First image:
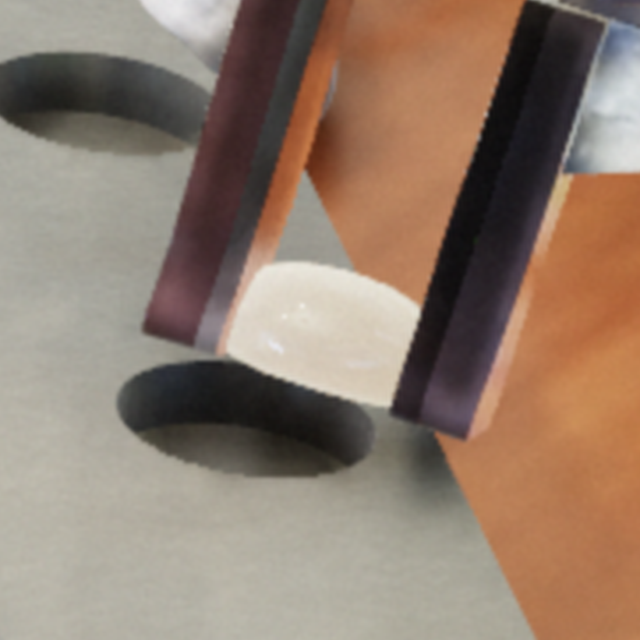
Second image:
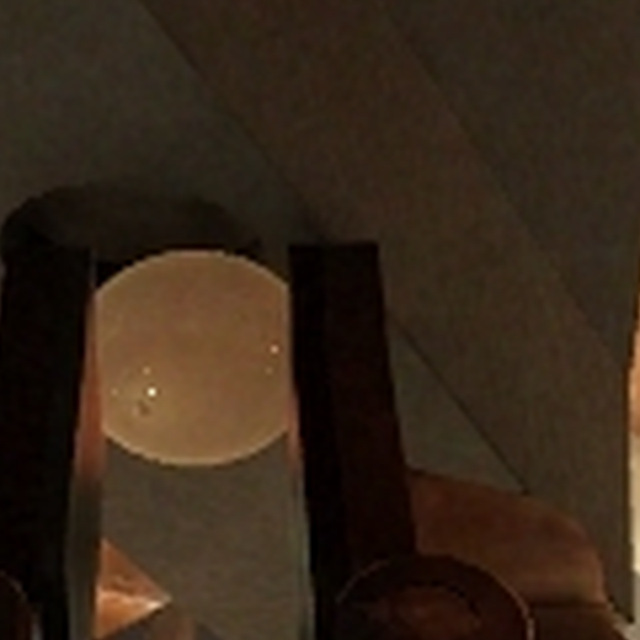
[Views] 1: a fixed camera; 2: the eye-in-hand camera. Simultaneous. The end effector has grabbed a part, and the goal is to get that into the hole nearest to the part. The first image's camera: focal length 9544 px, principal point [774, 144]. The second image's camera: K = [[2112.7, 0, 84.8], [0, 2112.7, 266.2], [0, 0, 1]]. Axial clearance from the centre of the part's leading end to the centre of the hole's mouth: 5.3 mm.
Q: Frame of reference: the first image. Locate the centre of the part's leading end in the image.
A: [315, 386]

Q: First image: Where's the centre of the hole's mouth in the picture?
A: [246, 418]

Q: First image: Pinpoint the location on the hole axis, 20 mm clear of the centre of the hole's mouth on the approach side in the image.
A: [281, 208]

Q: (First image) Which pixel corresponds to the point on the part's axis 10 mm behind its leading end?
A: [350, 274]

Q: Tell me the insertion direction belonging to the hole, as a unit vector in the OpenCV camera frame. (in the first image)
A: [-0.17, 0.90, 0.40]

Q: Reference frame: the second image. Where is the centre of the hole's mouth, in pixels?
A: [131, 257]

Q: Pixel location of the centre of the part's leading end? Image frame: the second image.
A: [194, 329]

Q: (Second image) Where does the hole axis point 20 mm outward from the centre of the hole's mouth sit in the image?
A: [103, 476]

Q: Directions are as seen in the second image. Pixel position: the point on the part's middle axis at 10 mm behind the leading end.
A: [192, 407]

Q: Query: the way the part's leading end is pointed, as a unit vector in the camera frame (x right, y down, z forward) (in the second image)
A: [0.06, -0.59, 0.81]

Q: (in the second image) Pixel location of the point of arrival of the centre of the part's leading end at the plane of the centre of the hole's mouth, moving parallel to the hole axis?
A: [200, 273]

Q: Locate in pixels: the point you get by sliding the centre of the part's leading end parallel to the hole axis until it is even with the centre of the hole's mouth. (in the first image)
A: [306, 442]

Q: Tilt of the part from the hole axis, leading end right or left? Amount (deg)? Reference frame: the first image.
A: Left, 8 degrees

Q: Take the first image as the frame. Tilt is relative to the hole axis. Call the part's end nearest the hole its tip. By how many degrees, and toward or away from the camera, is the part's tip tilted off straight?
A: 22 degrees, toward the camera.

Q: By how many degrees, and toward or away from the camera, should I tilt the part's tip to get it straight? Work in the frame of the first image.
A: 22 degrees, away from the camera.

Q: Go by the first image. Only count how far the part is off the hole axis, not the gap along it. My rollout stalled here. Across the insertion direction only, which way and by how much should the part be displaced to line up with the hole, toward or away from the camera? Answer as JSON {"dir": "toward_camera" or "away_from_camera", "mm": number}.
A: {"dir": "away_from_camera", "mm": 3}

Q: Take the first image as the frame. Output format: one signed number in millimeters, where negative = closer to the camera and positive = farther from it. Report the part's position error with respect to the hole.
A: -3

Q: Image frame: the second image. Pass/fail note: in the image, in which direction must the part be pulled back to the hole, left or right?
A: Left

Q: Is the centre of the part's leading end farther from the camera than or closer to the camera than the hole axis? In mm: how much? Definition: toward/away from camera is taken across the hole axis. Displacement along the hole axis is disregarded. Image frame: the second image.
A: Farther, 1 mm

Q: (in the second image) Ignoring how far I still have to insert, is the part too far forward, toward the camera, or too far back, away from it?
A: It's too far back.

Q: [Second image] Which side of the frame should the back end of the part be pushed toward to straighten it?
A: Left
